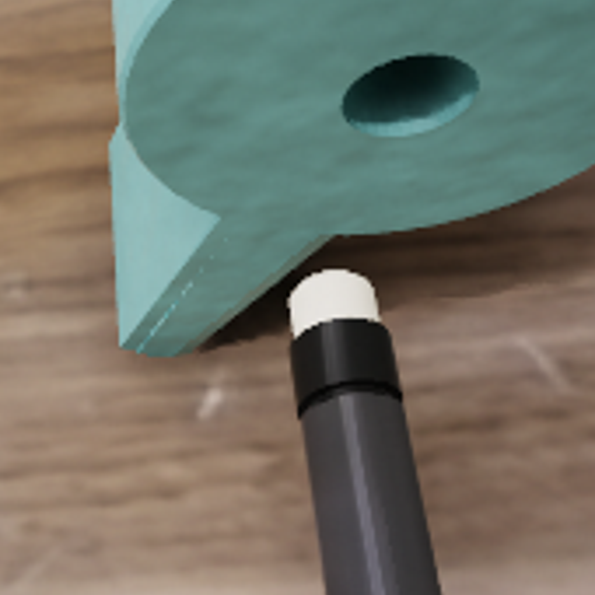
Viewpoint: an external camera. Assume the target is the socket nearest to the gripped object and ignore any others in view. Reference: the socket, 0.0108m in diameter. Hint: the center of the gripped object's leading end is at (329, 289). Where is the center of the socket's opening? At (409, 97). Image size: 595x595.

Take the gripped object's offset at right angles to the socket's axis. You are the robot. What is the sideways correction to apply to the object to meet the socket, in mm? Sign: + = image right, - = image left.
+8 mm
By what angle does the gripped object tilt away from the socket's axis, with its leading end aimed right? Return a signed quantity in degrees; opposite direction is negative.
-2
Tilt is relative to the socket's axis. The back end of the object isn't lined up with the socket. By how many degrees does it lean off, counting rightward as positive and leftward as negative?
+2°
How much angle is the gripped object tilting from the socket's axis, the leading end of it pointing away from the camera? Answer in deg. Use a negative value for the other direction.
10
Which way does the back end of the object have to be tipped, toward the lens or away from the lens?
Away from the lens
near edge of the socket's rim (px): (406, 56)
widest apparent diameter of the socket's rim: 141 px
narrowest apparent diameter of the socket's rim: 77 px
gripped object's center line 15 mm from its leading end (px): (361, 472)
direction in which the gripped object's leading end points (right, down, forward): [-0.07, -0.84, 0.53]
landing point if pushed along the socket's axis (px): (306, 110)
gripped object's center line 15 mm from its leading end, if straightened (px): (356, 486)
